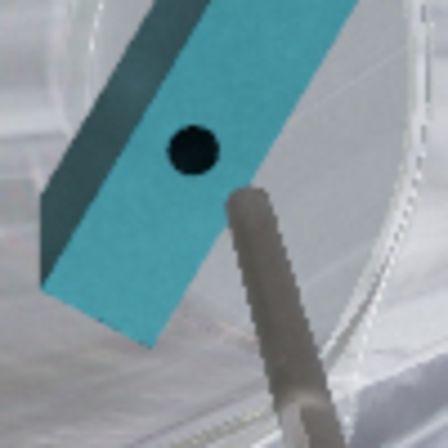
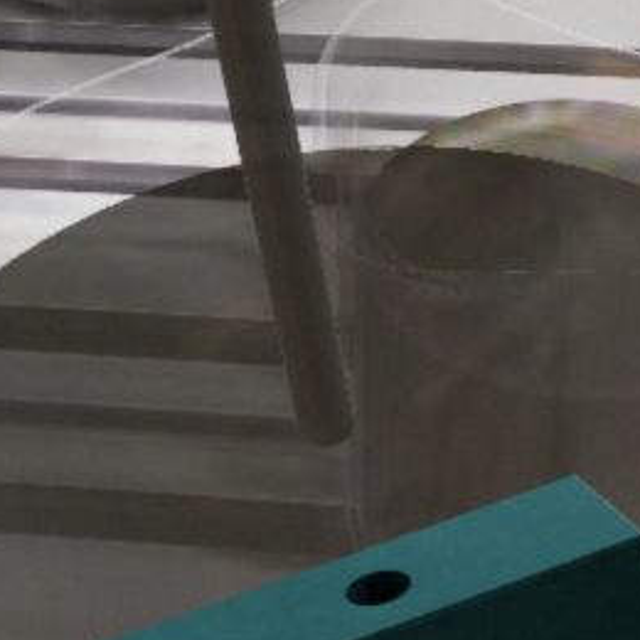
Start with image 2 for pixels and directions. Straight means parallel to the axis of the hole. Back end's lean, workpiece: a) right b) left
a

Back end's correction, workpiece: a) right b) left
b

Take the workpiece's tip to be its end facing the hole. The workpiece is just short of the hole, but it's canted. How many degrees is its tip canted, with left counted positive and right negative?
+2°

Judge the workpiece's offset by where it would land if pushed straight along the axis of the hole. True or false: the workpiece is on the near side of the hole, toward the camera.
False

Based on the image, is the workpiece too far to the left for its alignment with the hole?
Yes

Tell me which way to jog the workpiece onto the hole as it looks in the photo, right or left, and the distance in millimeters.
Right, 1 millimeter

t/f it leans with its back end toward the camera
false

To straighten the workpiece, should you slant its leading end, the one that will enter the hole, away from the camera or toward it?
away
